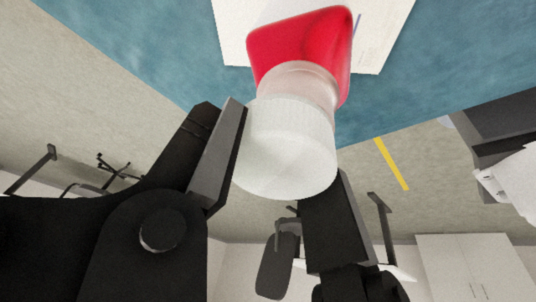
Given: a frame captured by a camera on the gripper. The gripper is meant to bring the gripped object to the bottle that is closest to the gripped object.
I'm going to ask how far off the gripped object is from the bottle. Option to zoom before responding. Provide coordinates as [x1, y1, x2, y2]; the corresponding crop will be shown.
[220, 60, 390, 230]
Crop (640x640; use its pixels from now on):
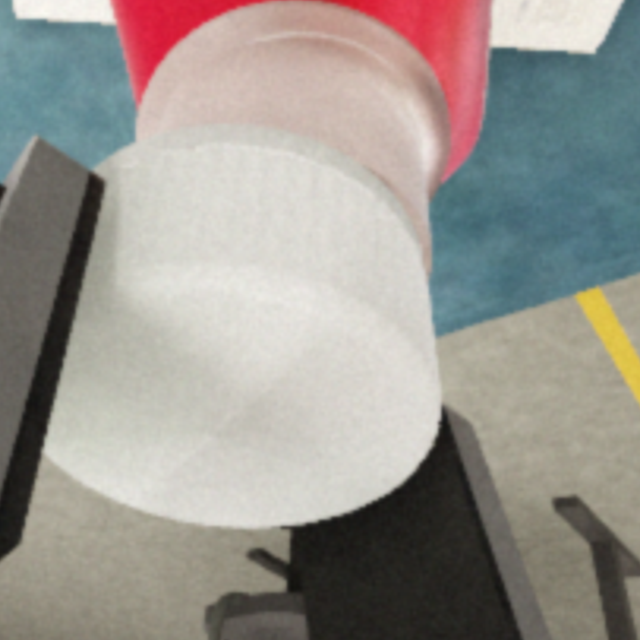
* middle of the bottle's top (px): (273, 271)
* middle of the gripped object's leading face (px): (230, 288)
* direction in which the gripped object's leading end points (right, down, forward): [0.13, -0.75, 0.64]
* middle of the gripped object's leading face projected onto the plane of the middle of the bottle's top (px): (234, 265)
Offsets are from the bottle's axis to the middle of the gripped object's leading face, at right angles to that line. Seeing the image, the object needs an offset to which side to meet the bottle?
The right
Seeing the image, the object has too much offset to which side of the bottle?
The left
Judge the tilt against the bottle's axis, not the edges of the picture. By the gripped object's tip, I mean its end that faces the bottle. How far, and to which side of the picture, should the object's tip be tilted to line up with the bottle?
2.2° to the right
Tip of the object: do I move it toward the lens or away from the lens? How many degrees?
Toward the lens, 3.9°
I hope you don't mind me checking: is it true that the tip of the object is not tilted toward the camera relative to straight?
Yes
